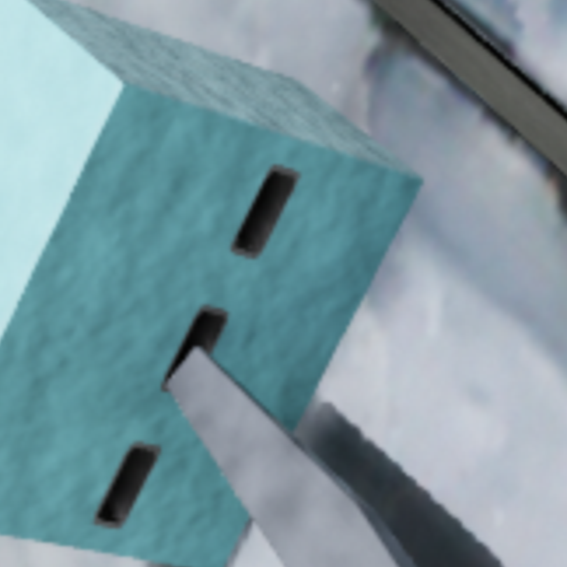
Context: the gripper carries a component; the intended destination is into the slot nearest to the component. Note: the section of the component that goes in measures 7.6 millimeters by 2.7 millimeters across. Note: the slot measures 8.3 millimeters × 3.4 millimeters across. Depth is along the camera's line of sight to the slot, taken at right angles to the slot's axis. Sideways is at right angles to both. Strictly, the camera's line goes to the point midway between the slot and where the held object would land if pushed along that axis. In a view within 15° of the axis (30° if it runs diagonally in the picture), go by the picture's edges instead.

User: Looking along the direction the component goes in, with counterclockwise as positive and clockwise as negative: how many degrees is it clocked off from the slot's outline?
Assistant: -13°
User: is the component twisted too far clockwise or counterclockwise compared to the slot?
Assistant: clockwise
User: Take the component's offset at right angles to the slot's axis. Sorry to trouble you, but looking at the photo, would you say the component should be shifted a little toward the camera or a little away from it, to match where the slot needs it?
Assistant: away
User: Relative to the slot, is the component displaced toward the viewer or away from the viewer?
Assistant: Toward the viewer
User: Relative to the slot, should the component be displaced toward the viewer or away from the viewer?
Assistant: Away from the viewer
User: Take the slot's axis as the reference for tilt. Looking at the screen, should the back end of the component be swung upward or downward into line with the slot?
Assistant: upward
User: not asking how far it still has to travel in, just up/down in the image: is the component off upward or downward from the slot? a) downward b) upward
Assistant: a
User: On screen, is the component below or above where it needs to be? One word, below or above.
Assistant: below
